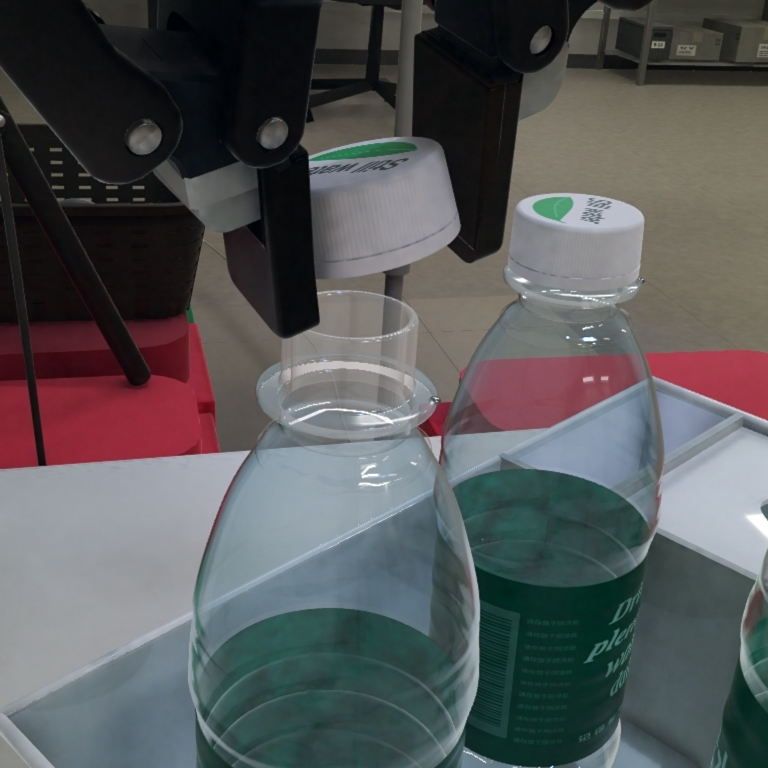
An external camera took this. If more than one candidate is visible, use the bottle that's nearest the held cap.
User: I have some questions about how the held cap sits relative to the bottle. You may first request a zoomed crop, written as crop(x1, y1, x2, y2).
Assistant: crop(200, 80, 500, 380)
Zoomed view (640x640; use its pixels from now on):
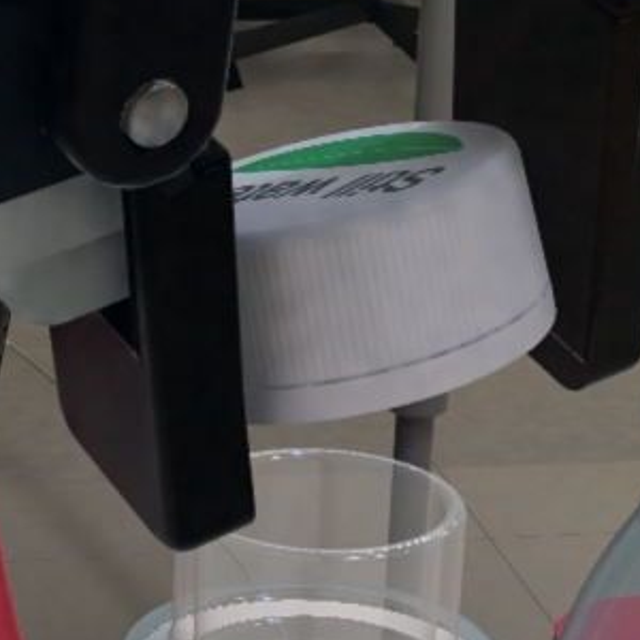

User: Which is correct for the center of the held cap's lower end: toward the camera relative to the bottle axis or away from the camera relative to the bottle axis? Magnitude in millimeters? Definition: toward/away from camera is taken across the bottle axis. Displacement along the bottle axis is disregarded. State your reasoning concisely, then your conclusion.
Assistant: Bottom at (365, 351), bottle at (320, 497)
Gap along the axis ≈ 13.0 mm
Pushed straight on, it lands at (358, 494)
Its miss has a component of 5.4 px away from the camera
Scale that way ≈ 4.25 px/mm
Offset = 5.4 / 4.25 = 1.3 mm
Answer: Away, 1.3 mm

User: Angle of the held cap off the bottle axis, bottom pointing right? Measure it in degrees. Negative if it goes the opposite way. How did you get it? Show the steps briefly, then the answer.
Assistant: Bottom at (365, 351)
10 mm back along its center line: (340, 237)
If it were straight, that would be at (371, 235)
The difference has a component of 31.4 px left
At about 12.07 px/mm, that's 31.4 / 12.07 = 2.6 mm
Its upper end leans asin(2.6 / 10) = 15° that way, so its bottom points right
Answer: +15

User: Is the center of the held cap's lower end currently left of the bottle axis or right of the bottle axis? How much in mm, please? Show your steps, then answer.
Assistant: Bottom at (365, 351), bottle at (320, 497)
Gap along the axis ≈ 13.0 mm
Pushed straight on, it lands at (358, 494)
Its miss has a component of 36.9 px right
Scale that way ≈ 11.5 px/mm
Offset = 36.9 / 11.5 = 3.2 mm
Answer: Right, 3.2 mm

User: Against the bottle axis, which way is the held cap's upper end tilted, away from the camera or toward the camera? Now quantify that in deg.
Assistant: 0°

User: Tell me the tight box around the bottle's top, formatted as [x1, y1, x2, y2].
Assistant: [174, 445, 467, 555]

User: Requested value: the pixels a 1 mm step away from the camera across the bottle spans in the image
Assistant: 4.3

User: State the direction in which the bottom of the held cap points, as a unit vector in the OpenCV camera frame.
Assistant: [0.21, 0.88, 0.42]
